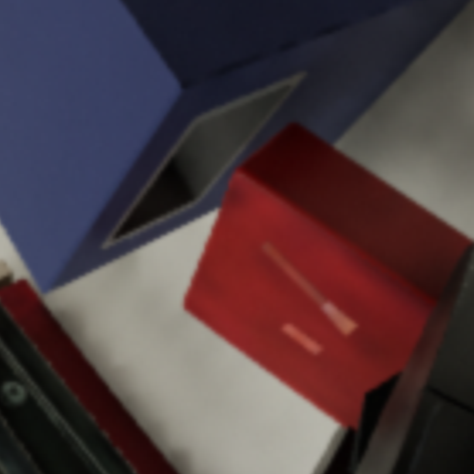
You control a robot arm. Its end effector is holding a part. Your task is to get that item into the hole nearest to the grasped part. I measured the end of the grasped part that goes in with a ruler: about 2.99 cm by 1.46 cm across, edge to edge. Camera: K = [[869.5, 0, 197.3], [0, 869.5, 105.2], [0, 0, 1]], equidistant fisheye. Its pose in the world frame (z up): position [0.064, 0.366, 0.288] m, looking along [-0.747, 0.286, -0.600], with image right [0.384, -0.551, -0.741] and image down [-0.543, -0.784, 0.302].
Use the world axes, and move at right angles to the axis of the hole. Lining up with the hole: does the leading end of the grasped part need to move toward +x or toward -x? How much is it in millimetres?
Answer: +x, 1.9 mm

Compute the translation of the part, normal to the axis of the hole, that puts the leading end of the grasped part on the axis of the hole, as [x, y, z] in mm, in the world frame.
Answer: [1.9, 0.0, 1.8]

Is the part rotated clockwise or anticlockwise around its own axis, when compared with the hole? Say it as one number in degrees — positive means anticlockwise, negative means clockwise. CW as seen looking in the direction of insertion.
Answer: -4

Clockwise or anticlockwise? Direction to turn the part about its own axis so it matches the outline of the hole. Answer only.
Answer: anticlockwise

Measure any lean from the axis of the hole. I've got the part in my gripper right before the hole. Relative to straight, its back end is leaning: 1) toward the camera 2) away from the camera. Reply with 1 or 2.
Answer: 1

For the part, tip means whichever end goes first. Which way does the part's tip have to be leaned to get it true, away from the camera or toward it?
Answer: Toward

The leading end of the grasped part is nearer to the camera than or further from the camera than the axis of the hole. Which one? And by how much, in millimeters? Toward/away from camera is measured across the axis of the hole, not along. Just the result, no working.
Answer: further, 2.6 mm

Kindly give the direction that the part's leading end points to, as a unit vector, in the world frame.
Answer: [-0.23, 0.95, 0.22]

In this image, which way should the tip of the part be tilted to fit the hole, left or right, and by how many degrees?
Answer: Right, 19 degrees

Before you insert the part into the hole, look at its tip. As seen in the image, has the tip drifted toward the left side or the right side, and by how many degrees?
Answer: The left side, 19 degrees
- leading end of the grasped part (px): [231, 214]
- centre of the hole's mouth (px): [196, 167]
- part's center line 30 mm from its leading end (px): [410, 344]
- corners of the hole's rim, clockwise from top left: [195, 124], [295, 81], [196, 200], [108, 243]
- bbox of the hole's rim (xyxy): [108, 81, 295, 243]
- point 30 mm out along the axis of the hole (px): [323, 351]
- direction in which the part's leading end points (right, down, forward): [-0.78, -0.55, 0.31]
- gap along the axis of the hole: 7.7 mm
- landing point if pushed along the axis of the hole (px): [200, 169]
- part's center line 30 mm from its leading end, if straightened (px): [357, 395]
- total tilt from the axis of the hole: 19°
